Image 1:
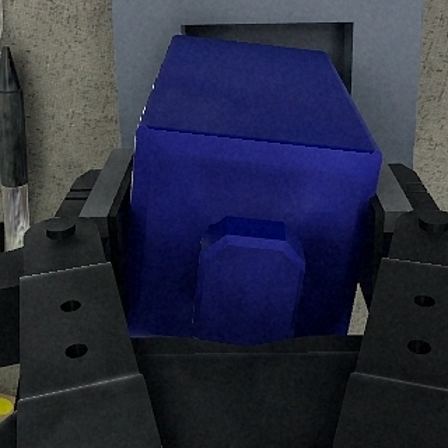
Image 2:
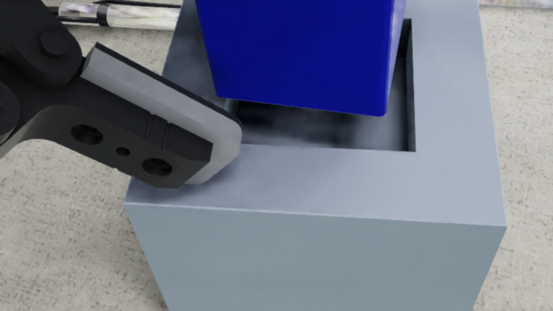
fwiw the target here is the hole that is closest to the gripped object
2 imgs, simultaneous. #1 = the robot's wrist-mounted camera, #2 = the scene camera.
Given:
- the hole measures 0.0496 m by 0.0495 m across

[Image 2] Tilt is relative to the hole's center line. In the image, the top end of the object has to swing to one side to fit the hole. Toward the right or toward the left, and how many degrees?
Toward the right, 2°
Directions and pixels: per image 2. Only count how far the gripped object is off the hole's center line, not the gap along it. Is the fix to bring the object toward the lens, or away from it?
Toward the lens, 8 mm.
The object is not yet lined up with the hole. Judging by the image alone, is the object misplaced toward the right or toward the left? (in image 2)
Toward the left
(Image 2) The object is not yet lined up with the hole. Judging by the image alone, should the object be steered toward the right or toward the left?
Toward the right
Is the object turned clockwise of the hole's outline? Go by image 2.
Yes.
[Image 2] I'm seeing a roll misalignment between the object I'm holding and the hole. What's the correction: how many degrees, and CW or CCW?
8° CCW
